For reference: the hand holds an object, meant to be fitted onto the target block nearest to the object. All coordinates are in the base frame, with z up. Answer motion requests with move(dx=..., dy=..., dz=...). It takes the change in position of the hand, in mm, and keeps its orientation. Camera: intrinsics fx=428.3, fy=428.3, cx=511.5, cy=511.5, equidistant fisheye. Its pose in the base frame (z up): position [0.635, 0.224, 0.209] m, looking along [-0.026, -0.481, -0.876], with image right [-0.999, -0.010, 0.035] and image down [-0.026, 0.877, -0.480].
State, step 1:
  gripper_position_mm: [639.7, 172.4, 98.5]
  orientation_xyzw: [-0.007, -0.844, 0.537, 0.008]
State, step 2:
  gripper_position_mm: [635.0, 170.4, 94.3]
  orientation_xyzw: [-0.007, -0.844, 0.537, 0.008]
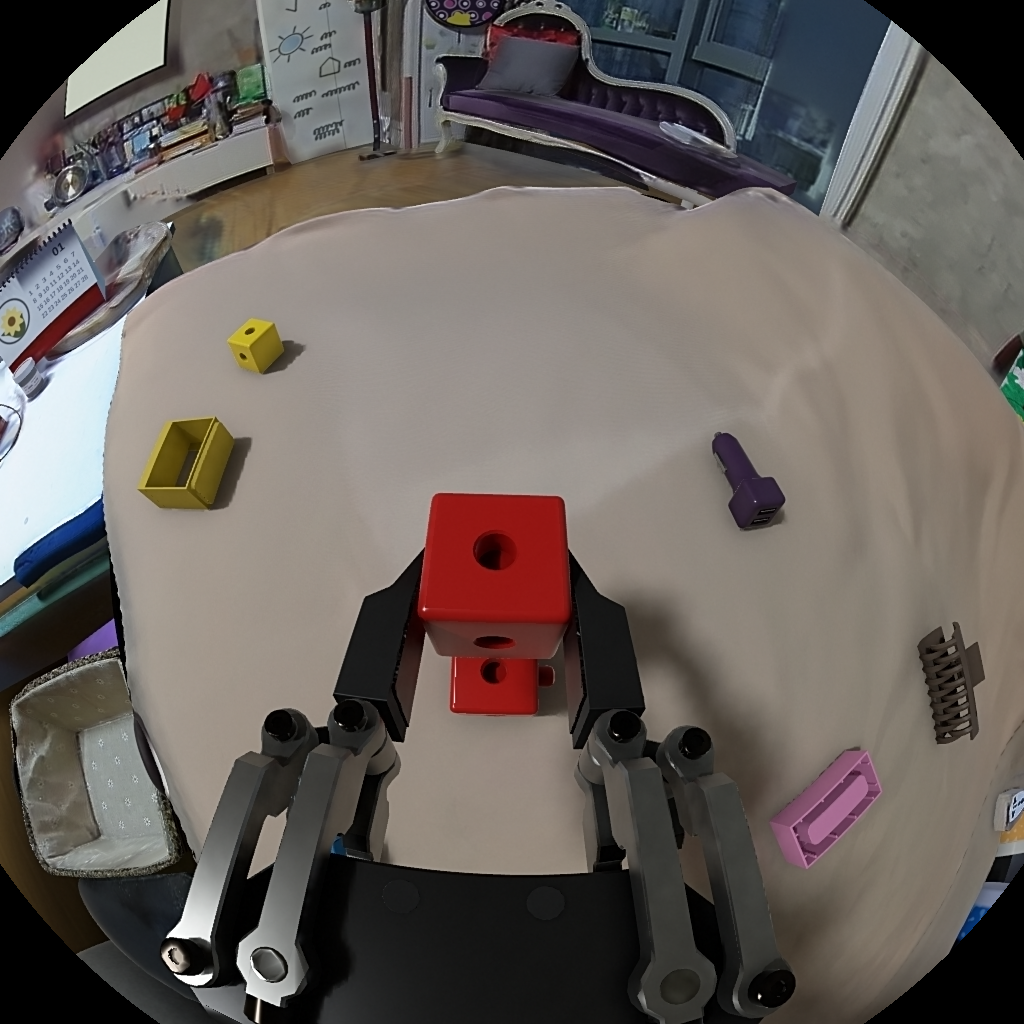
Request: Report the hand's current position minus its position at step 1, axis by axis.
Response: [-4.7, -2.0, -4.2]
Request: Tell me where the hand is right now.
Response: [635.0, 170.4, 94.3]
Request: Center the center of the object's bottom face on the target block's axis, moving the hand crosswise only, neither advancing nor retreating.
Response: move(dx=0.1, dy=-3.1, dz=0.0)
